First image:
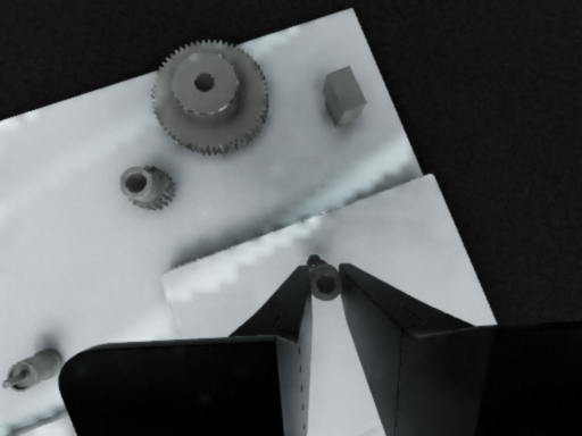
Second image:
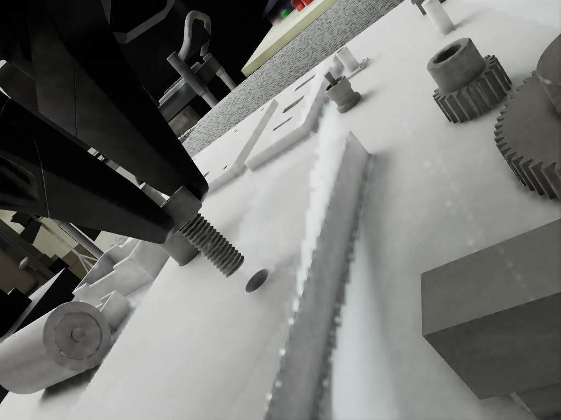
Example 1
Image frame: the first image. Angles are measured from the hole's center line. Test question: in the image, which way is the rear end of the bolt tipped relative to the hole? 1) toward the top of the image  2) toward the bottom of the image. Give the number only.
2

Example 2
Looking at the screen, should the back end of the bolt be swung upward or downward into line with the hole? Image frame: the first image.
upward

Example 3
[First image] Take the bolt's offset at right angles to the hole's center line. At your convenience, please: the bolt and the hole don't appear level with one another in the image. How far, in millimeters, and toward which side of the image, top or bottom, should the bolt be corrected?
Toward the top, 2.0 mm

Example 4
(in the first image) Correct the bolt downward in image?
No

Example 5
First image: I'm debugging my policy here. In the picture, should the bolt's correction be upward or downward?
Upward

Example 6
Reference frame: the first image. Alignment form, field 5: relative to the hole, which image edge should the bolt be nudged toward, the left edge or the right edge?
Left edge

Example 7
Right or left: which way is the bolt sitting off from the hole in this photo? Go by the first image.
right

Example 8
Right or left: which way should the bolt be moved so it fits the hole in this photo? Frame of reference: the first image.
left

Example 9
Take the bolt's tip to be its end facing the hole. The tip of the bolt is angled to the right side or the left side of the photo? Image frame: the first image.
It is angled to the right side.

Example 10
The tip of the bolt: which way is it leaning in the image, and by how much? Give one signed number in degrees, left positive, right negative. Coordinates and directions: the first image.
-3.4°
